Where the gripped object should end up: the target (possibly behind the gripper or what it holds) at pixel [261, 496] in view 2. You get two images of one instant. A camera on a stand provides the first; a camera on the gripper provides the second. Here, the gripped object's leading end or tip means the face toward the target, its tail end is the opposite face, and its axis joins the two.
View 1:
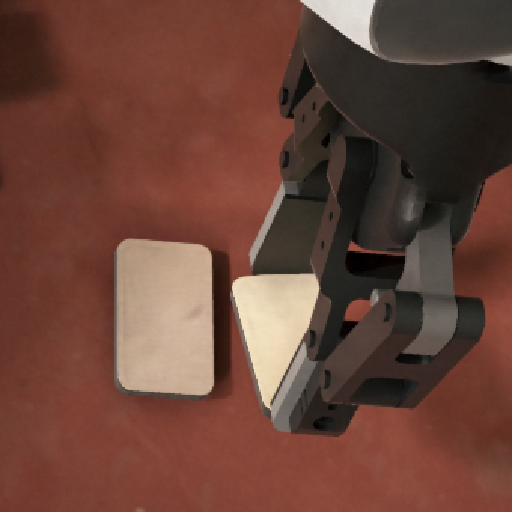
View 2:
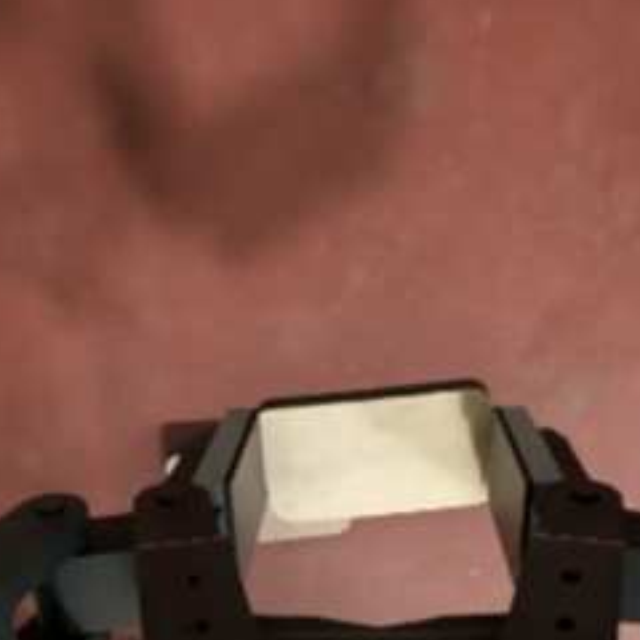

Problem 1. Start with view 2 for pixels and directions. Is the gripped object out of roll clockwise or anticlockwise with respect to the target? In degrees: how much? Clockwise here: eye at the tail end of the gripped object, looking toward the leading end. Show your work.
Across its leading end, its midline runs from (265, 456) to (490, 434)
Matched to the target, that would run from (263, 442) to (490, 448)
So it's rolled about 9° anticlockwise
Answer: 9 degrees anticlockwise
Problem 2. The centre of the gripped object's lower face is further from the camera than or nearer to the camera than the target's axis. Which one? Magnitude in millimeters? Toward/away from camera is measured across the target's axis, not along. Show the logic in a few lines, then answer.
View 2: leading end at (377, 446), target at (261, 496)
View 1: leading end at (294, 348), target at (165, 316)
Let g be the gap along the axis, d the offset away from view 2's camera, and s the offset to the right in view 2
s ≈ 29.1 mm
In view 2 it looks -3.7 mm out along the axis: 0.53 g + 0.84 d - 0.12 s = -3.7
In view 1 it looks 11.2 mm out along the axis: 0.43 g - 0.67 d - 0.6 s = 11.2
Solving: g = 33.4 mm, d = -21.3 mm
Answer: 21.3 mm nearer
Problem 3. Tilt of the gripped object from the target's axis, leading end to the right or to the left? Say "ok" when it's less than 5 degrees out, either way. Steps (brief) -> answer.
Leading end at (377, 446)
10 mm back along its center line: (377, 475)
If it were straight, that would be at (390, 469)
The difference has a component of 14.4 px to the left
At about 5.04 px/mm, that's 14.4 / 5.04 = 2.9 mm
Its tail end leans asin(2.9 / 10) = 17° that way, so its leading end points to the right
Answer: right
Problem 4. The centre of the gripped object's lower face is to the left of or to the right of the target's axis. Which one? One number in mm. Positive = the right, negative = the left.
29.1
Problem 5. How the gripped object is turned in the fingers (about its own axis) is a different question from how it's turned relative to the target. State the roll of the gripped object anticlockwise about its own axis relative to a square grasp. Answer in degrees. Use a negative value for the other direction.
6
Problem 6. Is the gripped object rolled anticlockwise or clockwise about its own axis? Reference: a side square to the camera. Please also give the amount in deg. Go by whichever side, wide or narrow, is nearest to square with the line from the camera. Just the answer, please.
6 degrees anticlockwise
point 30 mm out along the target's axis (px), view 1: (189, 277)
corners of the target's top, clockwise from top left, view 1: (117, 236), (213, 244), (215, 396), (117, 389)
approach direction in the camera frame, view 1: [-0.27, 0.38, 0.88]
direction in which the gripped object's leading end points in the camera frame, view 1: [-0.14, 0.62, 0.77]
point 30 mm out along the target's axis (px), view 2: (280, 563)
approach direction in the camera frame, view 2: [-0.28, -0.25, 0.93]
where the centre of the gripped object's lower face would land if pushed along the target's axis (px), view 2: (340, 385)
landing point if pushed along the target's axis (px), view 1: (264, 389)
